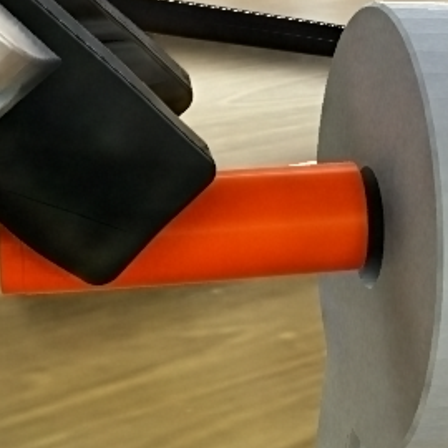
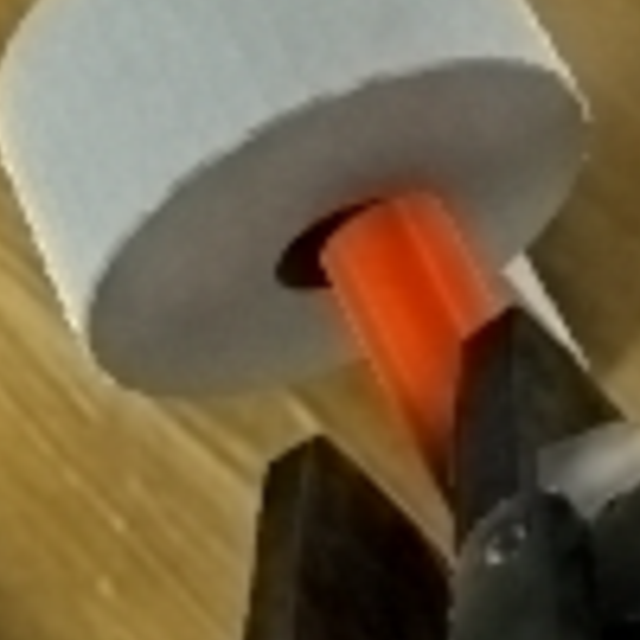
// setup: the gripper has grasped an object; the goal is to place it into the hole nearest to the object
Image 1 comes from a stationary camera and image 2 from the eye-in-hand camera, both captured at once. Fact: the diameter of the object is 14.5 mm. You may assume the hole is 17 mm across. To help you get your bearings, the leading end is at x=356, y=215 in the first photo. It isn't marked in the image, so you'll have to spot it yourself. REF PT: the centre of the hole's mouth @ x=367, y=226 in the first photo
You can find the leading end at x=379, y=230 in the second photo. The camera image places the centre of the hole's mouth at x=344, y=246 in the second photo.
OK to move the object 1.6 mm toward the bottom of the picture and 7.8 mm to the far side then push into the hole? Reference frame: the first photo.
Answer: No. Swing the object's tail end 2 degrees toward the top of the picture and 3 degrees to the near side, pivoting on its leading end. Then make that move, and slide it straight in.
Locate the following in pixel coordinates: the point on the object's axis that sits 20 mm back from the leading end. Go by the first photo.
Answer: x=207, y=226
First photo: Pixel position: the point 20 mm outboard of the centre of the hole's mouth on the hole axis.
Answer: x=225, y=231
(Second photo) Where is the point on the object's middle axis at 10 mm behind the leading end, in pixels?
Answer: x=419, y=307
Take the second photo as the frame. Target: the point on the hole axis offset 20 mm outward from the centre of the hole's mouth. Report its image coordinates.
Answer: x=420, y=392
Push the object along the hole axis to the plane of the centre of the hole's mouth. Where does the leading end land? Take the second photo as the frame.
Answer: x=366, y=204
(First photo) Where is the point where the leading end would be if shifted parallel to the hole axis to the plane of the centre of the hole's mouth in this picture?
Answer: x=382, y=214
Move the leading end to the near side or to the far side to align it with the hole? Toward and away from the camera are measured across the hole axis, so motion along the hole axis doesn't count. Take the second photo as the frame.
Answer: Far side
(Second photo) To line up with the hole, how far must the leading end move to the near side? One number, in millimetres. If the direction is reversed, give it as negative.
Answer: -6.7
